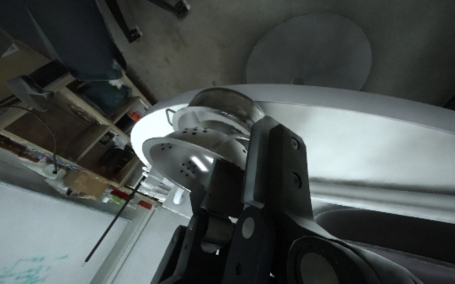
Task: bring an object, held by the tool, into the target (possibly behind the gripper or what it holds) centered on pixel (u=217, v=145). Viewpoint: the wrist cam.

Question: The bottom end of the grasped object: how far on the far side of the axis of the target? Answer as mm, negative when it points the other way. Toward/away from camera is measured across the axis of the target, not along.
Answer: -16.6

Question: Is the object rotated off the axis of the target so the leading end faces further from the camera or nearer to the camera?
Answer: further
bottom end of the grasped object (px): [223, 143]
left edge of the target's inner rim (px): [176, 125]
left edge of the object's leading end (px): [195, 129]
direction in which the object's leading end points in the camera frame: [0.35, -0.75, 0.56]
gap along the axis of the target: 4.8 mm
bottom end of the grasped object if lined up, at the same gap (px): [215, 148]
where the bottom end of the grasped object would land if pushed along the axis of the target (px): [224, 139]
